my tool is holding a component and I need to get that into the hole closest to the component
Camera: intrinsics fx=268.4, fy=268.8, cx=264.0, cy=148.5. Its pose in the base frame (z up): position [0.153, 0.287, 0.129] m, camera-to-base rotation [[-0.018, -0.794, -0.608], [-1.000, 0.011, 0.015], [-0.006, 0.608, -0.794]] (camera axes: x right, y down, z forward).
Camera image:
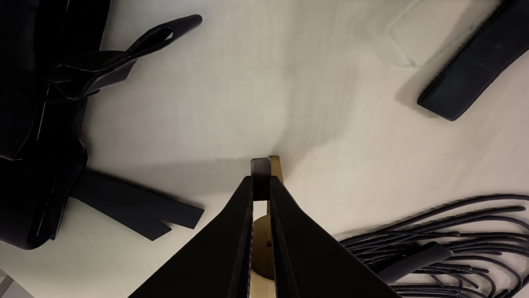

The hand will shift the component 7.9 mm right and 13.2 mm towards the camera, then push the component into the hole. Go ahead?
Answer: No. Swing the component's tail end 16° towards the camera, pivoting on its leading end. Turn it 2° clockwise, as seen from its tail end. Then make that move, and guide it straight in.

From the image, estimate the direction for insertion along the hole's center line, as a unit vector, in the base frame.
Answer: [-1.00, 0.00, 0.00]

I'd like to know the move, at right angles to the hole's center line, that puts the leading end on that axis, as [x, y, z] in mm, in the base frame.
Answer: [0.0, -7.8, 13.2]

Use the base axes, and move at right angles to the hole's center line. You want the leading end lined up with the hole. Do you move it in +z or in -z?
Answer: +z

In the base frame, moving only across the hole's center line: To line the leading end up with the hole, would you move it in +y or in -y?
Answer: -y

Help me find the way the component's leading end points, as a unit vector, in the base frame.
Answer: [-0.96, -0.01, 0.28]

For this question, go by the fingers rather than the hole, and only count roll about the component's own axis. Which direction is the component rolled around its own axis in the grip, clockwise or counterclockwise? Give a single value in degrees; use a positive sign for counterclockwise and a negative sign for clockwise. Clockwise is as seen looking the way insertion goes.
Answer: 2

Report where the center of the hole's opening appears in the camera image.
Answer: [279, 243]

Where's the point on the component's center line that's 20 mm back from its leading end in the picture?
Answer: [260, 158]

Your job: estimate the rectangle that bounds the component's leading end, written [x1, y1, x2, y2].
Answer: [251, 198, 272, 201]

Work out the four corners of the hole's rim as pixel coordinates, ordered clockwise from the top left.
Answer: [266, 240], [292, 239], [293, 246], [266, 247]

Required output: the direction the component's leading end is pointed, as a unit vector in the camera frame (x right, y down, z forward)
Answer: [0.03, 0.93, 0.36]

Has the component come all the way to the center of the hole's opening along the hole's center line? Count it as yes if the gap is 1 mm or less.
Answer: no

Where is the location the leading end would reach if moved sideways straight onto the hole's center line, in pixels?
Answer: [280, 224]

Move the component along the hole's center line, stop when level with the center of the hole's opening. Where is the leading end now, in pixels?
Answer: [262, 218]

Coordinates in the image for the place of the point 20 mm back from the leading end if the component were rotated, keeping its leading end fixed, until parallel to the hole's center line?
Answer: [260, 166]
